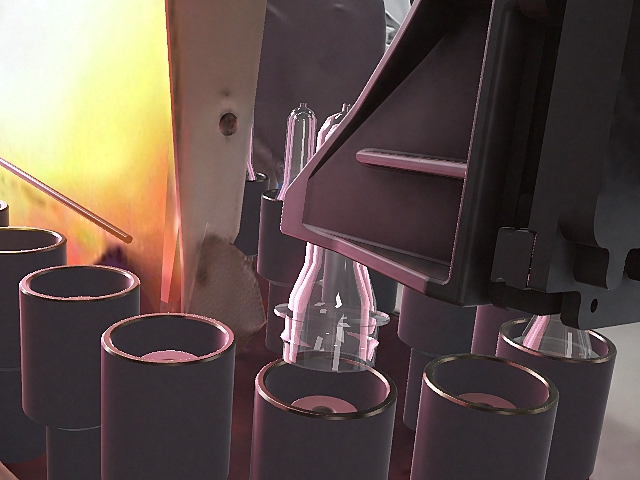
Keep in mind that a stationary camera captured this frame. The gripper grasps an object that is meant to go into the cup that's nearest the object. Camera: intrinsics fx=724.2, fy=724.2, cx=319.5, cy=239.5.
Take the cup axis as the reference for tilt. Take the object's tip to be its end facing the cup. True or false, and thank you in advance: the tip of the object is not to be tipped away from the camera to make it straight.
False

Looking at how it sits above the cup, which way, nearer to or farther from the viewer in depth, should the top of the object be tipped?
Toward the viewer

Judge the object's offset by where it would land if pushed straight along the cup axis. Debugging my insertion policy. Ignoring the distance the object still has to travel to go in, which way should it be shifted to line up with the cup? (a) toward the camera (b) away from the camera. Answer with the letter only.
a

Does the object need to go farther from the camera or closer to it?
Closer to the camera, by 2.0 mm.
